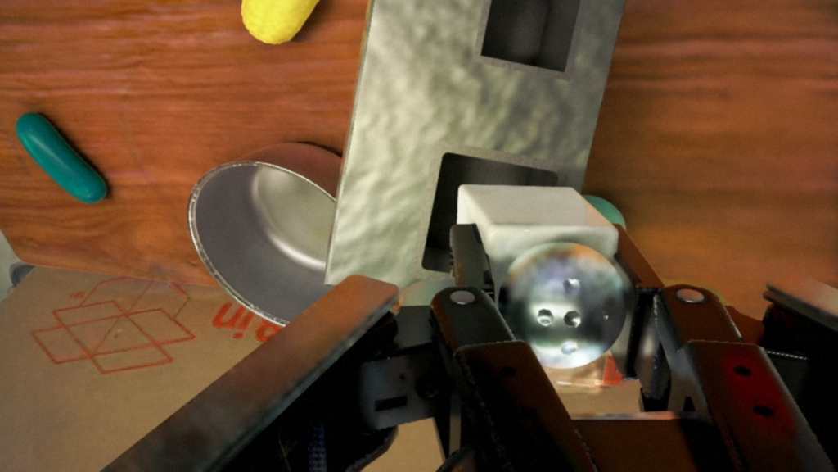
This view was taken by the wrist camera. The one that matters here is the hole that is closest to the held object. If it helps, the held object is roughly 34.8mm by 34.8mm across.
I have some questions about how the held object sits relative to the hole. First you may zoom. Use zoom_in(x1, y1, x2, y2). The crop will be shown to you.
zoom_in(330, 10, 720, 400)
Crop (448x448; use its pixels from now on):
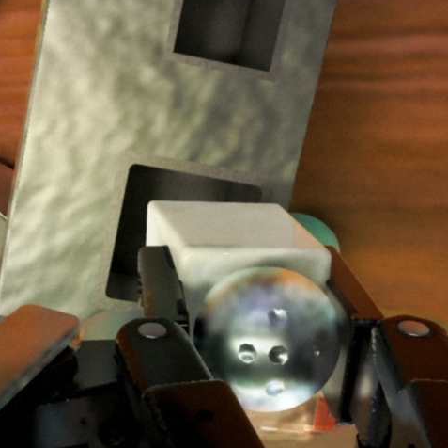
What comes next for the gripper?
Swing the held object's back end 6.1° to the right and 2.5° toward the bottom of the picture, pivoting on its leading end. Turn it 9.0° clockwise, as seen from its back end. Shift the held object 4.0 mm to the left and 3.8 mm toward the top of the picture. Then slide it straight in.
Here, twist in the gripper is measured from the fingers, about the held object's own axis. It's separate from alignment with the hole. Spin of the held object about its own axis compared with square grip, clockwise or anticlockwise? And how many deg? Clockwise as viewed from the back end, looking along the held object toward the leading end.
1.7° clockwise
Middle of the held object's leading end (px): (210, 267)
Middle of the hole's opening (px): (183, 242)
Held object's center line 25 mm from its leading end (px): (226, 287)
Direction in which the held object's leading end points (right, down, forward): [-0.01, -0.17, 0.98]
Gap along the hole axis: 15.6 mm
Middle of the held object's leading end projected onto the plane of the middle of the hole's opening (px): (197, 255)
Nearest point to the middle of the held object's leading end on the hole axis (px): (196, 254)
